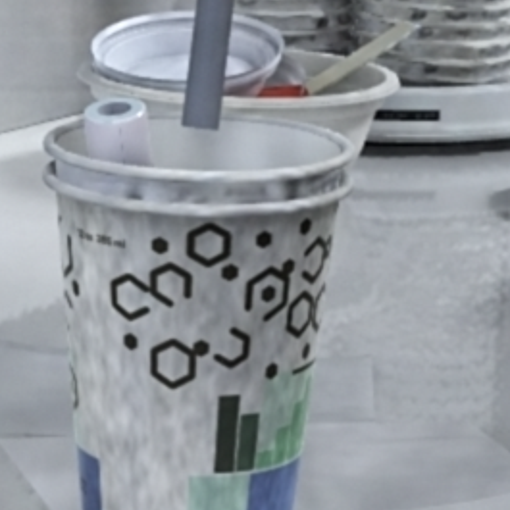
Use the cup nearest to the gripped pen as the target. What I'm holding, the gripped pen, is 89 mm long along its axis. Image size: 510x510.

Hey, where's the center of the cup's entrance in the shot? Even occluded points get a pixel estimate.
(197, 141)

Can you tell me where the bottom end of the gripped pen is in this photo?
(199, 127)

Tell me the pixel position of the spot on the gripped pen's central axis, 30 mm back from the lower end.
(212, 24)

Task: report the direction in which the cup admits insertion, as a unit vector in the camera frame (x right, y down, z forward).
[-0.02, 0.98, 0.18]

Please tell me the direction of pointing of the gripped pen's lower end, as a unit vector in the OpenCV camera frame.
[-0.12, 0.99, 0.06]

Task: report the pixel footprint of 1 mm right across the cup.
3.5

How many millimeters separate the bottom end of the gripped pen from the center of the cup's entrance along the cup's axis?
4.3 mm

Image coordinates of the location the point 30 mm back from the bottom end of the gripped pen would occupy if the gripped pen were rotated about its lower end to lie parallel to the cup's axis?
(203, 24)

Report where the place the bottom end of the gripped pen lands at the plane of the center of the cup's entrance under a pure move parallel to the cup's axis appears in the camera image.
(199, 142)
